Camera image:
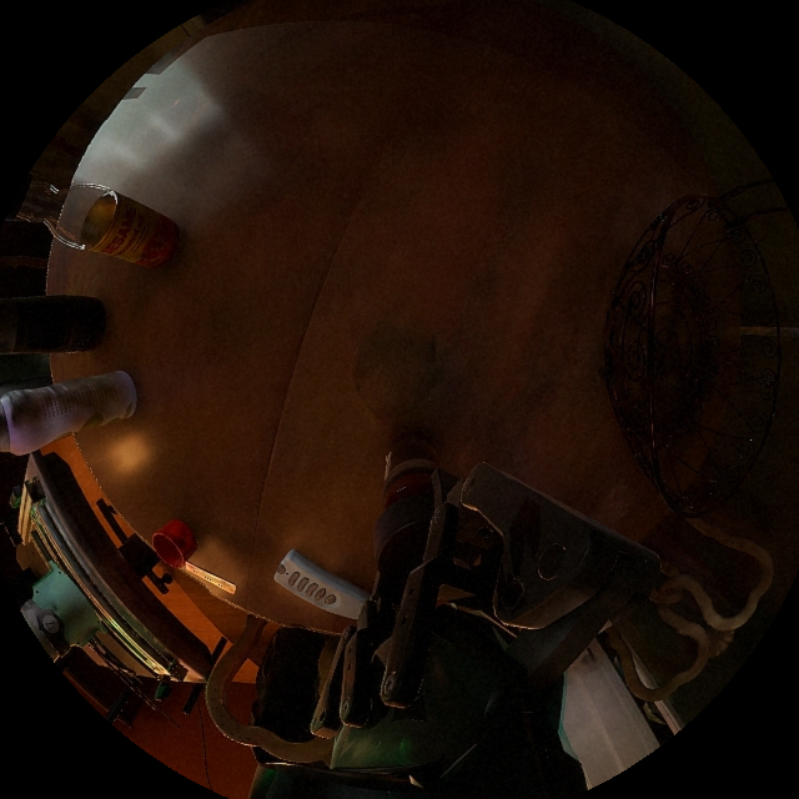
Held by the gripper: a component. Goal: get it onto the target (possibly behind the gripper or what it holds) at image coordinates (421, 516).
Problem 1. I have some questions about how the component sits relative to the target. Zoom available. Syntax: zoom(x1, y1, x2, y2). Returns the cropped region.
zoom(340, 470, 510, 640)
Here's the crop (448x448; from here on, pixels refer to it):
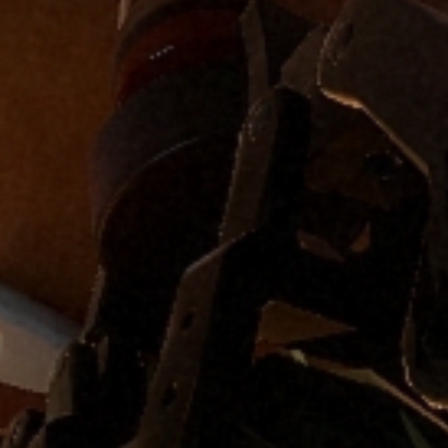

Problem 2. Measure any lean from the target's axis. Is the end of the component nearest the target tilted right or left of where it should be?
left

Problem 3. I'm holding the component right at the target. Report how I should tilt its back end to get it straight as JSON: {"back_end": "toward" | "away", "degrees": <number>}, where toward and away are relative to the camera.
{"back_end": "toward", "degrees": 10}

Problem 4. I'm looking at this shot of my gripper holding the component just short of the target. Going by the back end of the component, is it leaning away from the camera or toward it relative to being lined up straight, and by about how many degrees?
Away from the camera, 10°

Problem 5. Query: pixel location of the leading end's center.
(219, 159)

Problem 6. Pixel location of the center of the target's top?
(214, 124)

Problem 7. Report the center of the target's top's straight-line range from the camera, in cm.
16.4 cm

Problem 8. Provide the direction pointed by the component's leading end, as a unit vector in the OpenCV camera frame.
[-0.14, -0.32, 0.94]

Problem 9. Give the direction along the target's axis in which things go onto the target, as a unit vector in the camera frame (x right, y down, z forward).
[-0.02, -0.16, 0.99]

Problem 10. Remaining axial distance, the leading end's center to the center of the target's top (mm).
13.2 mm

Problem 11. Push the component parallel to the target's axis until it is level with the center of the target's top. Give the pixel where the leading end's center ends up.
(214, 123)
